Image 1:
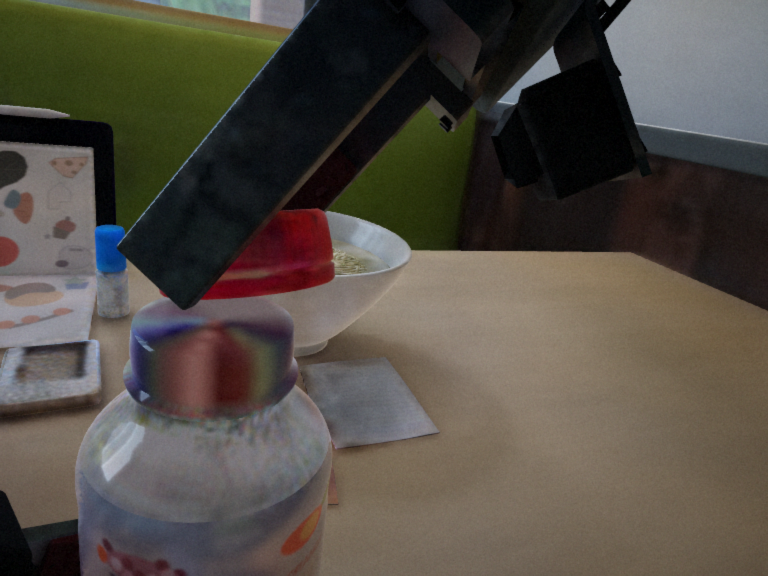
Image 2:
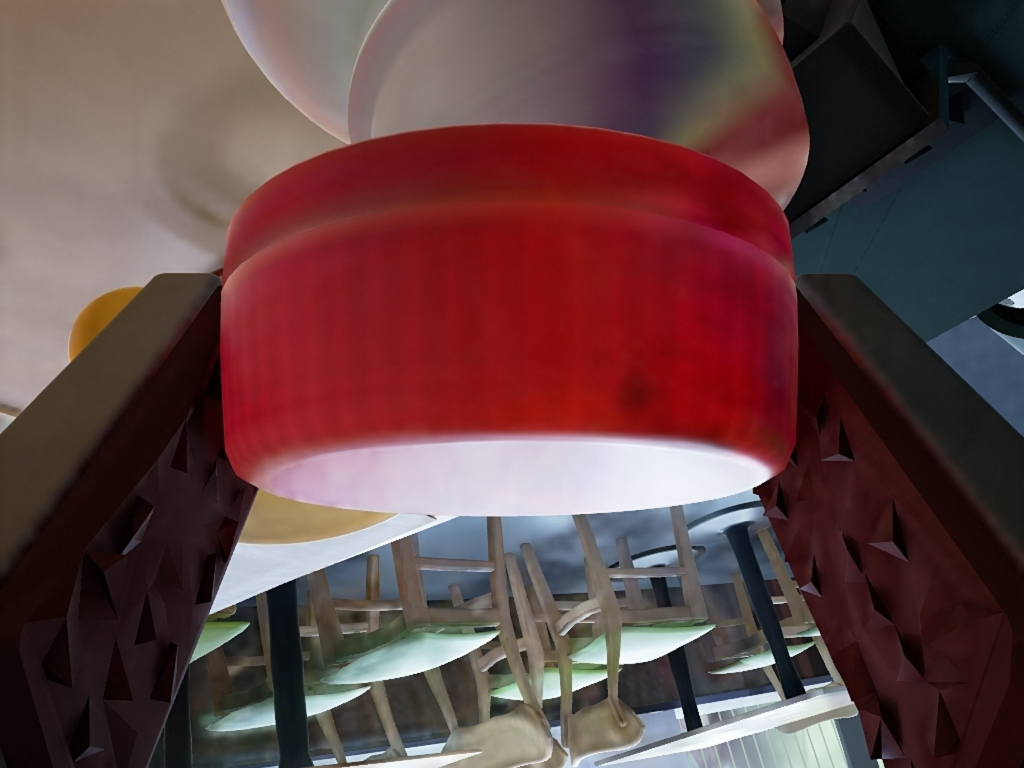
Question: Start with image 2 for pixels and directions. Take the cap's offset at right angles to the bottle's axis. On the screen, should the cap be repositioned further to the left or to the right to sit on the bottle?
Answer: It should be repositioned further to the right.
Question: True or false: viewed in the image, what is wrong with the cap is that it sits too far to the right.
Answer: False
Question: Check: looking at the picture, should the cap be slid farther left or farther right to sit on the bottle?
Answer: Farther right
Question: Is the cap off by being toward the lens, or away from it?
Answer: Toward the lens, 6.5 mm.
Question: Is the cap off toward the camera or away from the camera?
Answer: toward the camera
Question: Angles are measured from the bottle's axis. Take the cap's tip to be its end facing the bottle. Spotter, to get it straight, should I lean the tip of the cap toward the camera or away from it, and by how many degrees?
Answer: Away from the camera, 10°
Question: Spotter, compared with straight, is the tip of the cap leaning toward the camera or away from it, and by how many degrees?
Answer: Toward the camera, 10°
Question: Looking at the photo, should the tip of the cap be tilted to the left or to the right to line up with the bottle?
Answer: To the left.
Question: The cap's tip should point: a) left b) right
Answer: a
